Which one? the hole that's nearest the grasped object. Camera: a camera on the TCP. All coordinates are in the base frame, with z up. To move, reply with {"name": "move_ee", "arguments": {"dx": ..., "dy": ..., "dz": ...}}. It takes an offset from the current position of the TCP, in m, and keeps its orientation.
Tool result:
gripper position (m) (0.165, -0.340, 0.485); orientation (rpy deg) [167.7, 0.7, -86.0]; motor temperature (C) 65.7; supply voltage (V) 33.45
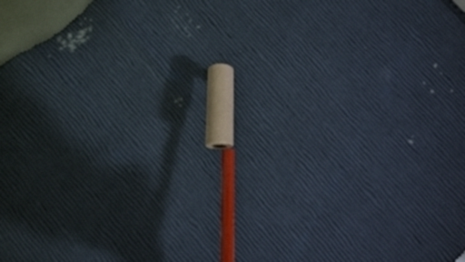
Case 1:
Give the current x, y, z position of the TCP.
(0.165, -0.340, 0.485)
